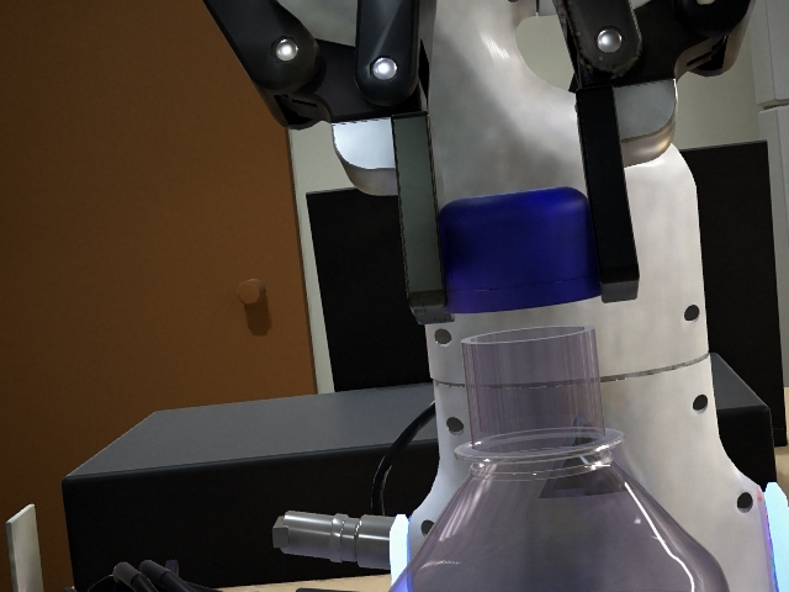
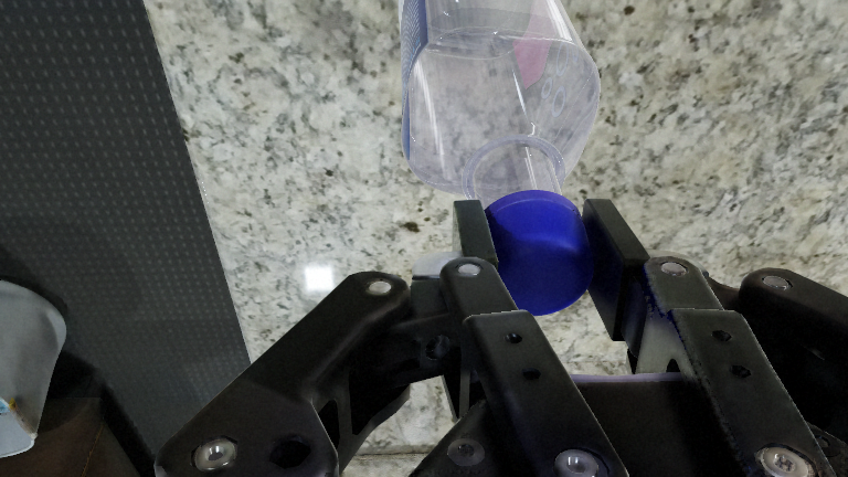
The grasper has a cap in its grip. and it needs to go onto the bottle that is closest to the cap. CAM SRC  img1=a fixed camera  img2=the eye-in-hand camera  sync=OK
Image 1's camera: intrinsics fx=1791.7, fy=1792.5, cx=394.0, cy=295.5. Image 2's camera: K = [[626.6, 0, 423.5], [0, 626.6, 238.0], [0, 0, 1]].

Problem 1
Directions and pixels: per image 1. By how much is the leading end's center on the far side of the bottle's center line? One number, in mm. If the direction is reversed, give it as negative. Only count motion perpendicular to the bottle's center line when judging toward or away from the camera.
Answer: 2
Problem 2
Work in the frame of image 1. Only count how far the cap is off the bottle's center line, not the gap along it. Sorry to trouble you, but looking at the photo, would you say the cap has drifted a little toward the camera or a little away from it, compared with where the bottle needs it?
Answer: away
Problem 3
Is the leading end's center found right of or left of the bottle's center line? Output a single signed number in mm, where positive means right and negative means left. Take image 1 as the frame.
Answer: 0
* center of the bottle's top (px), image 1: [527, 334]
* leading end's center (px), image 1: [522, 302]
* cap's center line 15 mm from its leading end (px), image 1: [513, 223]
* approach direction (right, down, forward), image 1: [0.11, 0.99, 0.07]
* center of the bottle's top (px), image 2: [523, 223]
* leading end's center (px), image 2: [527, 232]
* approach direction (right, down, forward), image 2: [-0.04, -0.68, 0.73]
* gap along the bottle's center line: 6 mm
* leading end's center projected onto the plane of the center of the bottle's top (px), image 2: [523, 218]
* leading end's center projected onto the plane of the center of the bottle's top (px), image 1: [526, 333]
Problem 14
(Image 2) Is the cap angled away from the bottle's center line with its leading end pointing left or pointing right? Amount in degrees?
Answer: 1 deg right
